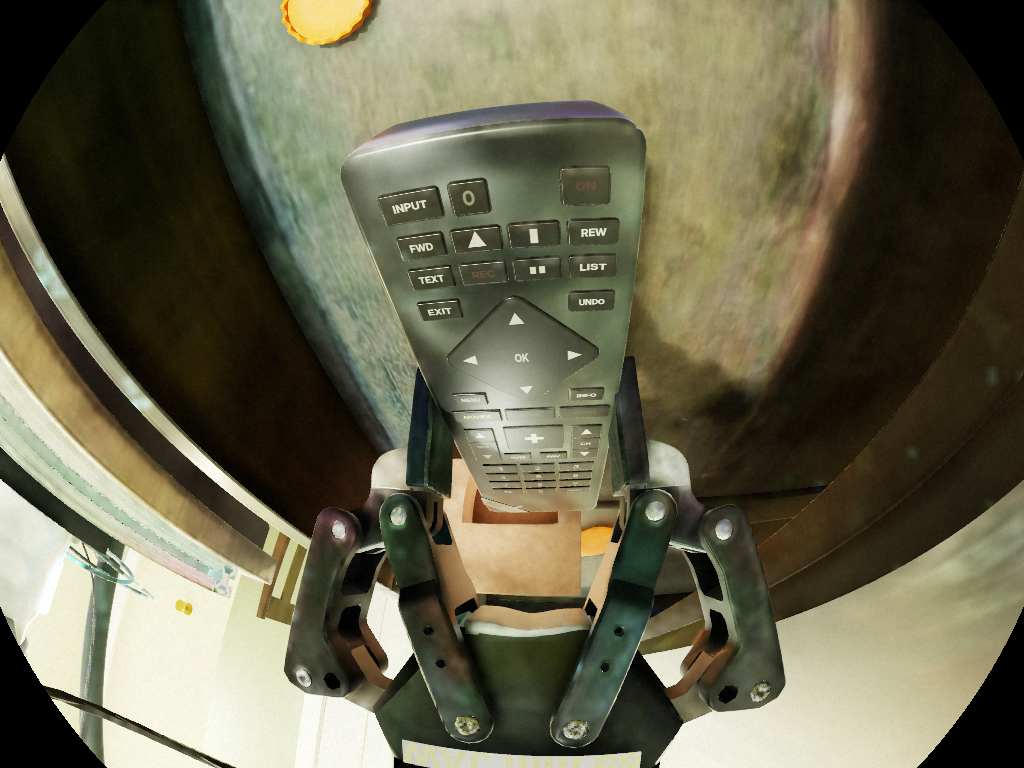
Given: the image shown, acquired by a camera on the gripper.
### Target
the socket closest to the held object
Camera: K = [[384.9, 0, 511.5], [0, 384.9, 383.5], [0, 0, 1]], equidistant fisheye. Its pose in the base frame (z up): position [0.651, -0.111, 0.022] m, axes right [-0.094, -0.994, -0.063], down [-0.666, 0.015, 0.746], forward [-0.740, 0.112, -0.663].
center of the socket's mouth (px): x=510, y=498
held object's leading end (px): x=542, y=487
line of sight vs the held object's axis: 22.4°
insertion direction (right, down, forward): [0.11, 0.42, 0.90]
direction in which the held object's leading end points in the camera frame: [0.12, 0.61, 0.78]
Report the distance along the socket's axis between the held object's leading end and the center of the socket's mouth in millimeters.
Hard to tell from nearly end-on: about 9 to 31 mm. A side view would settle it.
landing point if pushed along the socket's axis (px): x=543, y=494
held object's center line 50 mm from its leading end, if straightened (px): x=537, y=465
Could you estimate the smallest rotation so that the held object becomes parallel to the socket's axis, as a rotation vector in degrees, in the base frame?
[0, -13, -1]
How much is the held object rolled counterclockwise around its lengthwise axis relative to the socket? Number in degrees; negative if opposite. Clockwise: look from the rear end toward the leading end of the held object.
0.7
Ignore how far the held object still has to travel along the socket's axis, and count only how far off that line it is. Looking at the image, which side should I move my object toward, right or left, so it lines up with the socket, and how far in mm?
Left, 18.4 mm
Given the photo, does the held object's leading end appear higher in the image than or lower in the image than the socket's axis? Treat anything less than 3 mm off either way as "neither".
neither
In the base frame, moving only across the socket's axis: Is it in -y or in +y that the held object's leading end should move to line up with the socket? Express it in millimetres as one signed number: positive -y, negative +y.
-18.3
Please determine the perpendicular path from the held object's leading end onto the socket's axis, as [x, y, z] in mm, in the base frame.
[-0.7, 18.3, 2.4]
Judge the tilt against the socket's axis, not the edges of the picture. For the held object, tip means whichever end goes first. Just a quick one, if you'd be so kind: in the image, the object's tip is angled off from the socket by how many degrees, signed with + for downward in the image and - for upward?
+12.7°
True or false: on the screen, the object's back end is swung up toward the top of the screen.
True
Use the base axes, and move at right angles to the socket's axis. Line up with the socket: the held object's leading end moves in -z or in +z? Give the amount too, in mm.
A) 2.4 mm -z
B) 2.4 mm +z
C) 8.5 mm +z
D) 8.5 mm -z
B
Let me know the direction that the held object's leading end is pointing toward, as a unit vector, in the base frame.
[-1.00, -0.02, -0.07]
